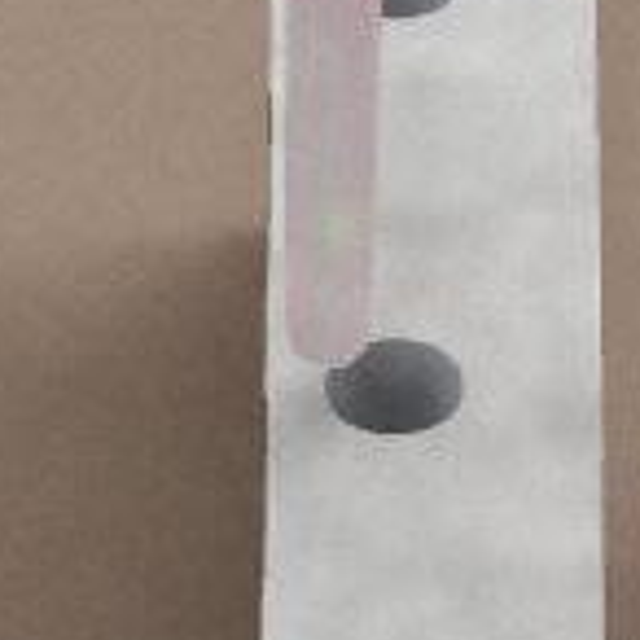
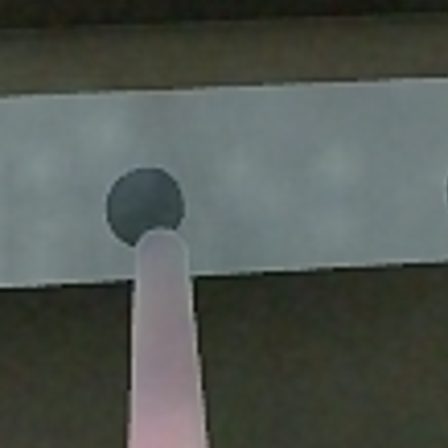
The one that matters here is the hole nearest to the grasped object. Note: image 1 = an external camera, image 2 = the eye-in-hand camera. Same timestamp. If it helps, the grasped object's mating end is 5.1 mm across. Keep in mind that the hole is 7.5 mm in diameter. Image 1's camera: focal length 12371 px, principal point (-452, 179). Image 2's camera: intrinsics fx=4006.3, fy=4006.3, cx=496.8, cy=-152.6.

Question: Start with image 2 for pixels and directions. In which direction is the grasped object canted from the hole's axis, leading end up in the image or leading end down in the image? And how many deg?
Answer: 1 degree down
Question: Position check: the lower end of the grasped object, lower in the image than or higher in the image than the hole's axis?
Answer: Lower
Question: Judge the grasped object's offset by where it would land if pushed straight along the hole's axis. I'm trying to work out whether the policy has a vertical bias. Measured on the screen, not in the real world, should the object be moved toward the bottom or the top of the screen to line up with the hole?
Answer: Top
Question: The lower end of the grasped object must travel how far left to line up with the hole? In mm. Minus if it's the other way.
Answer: 1
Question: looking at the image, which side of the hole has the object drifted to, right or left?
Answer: right
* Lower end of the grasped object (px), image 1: (327, 357)
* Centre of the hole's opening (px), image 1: (393, 386)
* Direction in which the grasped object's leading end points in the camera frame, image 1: [0.02, 0.88, 0.48]
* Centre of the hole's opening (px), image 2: (145, 207)
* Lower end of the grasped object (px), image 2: (161, 250)
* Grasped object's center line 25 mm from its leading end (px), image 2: (163, 302)
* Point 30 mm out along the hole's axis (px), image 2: (230, 270)
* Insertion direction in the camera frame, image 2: [-0.33, -0.10, 0.94]
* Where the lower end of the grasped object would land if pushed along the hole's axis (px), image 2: (153, 244)
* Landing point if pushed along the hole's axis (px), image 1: (328, 396)
